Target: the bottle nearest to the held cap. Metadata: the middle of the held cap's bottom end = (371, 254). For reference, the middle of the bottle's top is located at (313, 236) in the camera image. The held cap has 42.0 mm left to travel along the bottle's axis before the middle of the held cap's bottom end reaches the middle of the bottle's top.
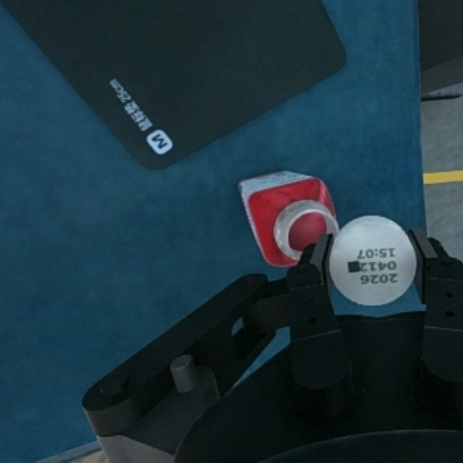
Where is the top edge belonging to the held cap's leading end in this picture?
(371, 215)

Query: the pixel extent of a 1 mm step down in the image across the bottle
1.6

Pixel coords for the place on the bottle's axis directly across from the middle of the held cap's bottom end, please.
(337, 257)

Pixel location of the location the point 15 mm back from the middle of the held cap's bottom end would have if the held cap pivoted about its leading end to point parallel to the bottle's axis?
(386, 264)

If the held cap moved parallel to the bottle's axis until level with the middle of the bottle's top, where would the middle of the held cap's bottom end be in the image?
(341, 235)

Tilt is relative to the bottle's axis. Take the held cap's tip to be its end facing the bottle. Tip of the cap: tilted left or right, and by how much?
Right by 25°

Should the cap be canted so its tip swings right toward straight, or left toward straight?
Left
